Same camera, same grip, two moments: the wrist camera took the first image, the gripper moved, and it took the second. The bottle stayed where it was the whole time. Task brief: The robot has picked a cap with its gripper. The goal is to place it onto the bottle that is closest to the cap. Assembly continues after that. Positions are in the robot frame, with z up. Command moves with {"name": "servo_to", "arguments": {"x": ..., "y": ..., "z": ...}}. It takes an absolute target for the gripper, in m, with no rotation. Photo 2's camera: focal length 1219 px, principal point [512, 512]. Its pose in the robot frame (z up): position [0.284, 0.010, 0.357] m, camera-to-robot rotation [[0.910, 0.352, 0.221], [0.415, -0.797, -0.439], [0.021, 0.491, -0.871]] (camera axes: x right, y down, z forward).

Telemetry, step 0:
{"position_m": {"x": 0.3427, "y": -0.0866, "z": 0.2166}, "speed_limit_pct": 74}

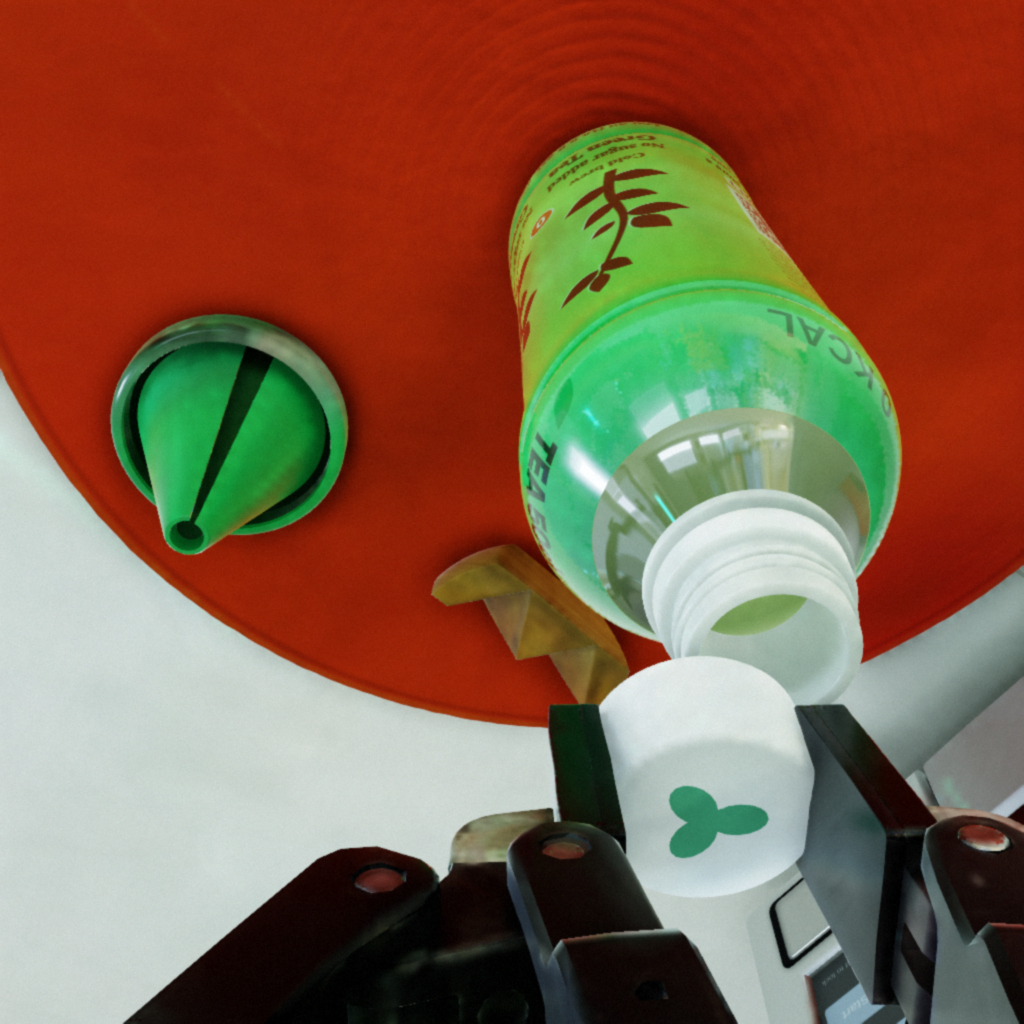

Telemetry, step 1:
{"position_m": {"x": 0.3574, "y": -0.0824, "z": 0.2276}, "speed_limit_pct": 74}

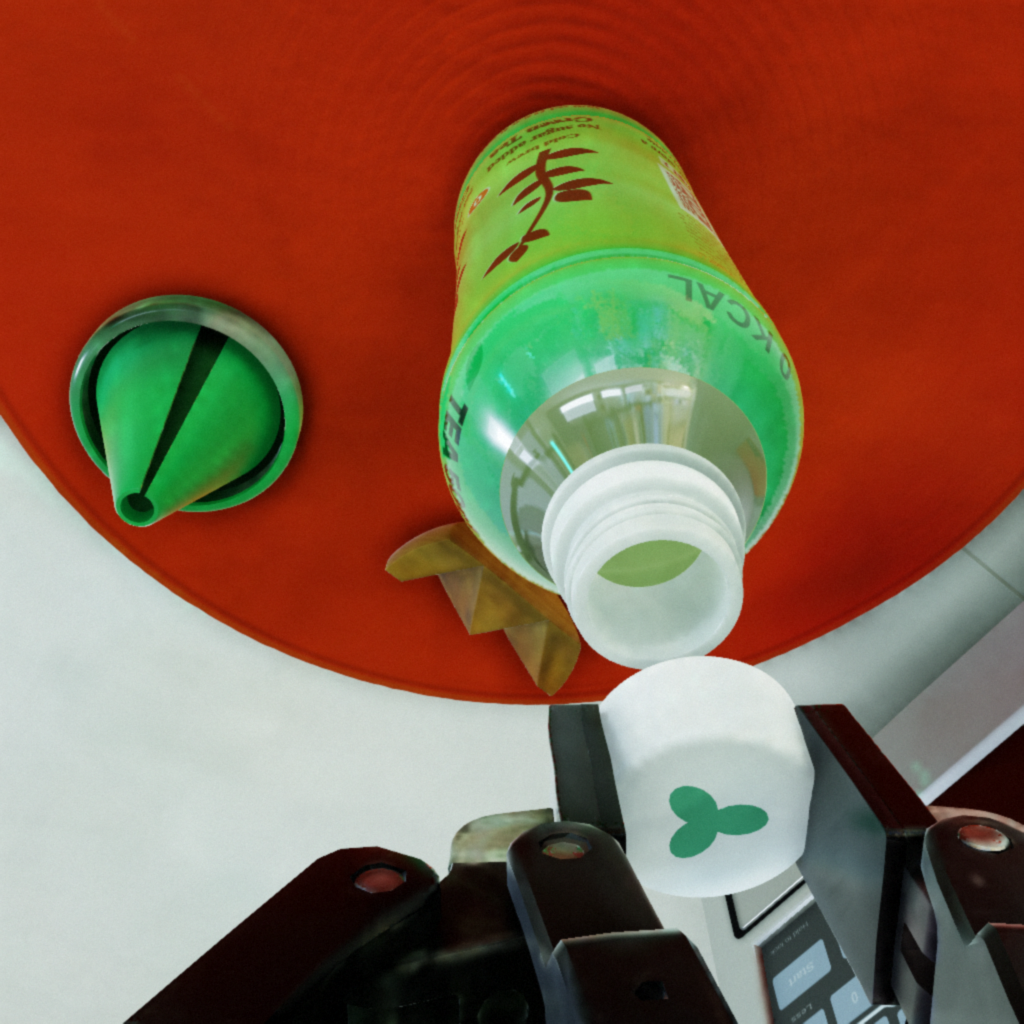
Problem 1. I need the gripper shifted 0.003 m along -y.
{"name": "servo_to", "arguments": {"x": 0.3574, "y": -0.0854, "z": 0.2276}}
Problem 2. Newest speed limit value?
74%
